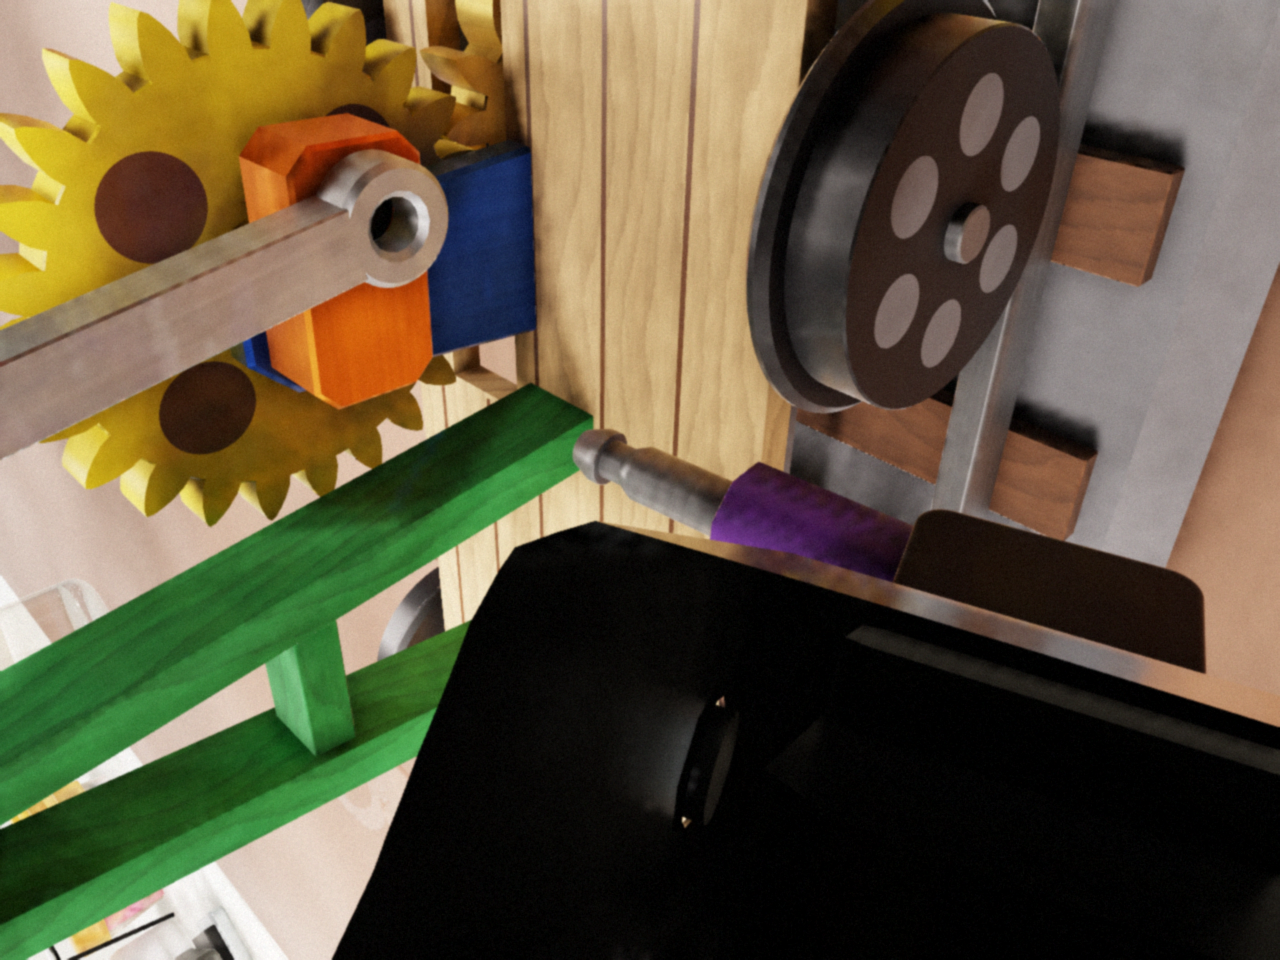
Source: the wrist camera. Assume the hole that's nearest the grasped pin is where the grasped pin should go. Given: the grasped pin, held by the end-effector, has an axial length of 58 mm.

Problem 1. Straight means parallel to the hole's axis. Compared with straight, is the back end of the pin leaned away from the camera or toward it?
Away from the camera
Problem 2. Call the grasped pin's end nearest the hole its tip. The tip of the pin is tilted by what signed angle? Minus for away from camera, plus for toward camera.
+7°
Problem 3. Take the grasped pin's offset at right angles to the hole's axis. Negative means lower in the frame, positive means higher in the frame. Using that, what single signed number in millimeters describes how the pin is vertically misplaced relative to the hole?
-13.1 mm
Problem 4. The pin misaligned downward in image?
Yes
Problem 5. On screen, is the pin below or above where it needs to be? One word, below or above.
below
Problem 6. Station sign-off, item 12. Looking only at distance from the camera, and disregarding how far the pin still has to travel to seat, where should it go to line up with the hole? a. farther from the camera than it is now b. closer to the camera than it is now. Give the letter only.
b
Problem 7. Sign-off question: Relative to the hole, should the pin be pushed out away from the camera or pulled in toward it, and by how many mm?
In toward the camera, 10.3 mm
